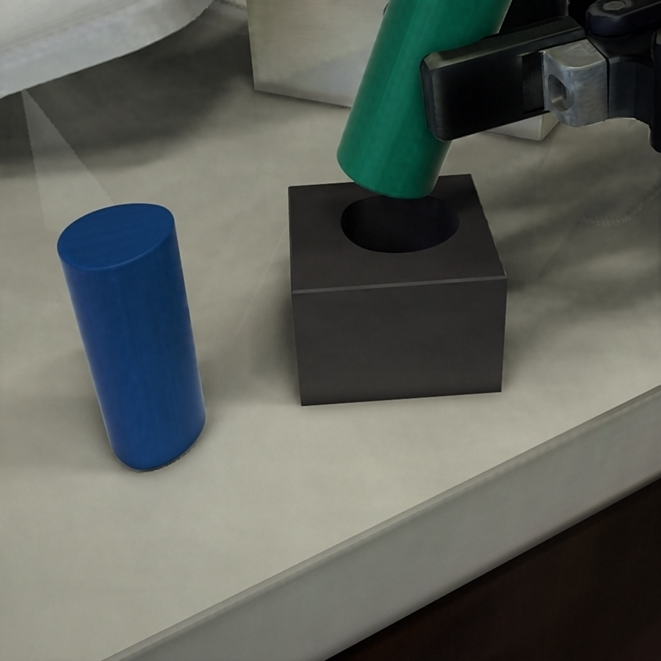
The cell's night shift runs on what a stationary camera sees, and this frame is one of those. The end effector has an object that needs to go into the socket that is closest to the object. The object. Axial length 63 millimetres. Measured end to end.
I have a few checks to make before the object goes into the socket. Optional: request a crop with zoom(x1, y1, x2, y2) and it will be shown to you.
zoom(260, 0, 600, 340)
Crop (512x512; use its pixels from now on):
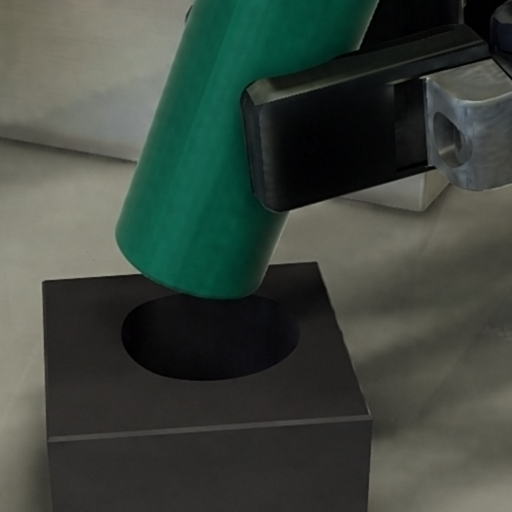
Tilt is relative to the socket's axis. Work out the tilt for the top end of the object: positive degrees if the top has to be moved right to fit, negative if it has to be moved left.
-20°
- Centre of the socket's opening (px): x=208, y=332
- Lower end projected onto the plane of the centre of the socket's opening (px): x=187, y=337
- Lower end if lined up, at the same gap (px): x=207, y=253
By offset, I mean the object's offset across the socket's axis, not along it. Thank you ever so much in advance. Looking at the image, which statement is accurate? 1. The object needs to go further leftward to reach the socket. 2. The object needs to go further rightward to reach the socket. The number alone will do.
2
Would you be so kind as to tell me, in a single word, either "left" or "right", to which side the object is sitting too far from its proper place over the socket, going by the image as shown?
left
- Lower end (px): x=185, y=258
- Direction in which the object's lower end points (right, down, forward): [-0.30, 0.77, 0.56]
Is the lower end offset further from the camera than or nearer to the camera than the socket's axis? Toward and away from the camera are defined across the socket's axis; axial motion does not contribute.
Nearer
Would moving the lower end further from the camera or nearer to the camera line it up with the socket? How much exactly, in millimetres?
2 mm further
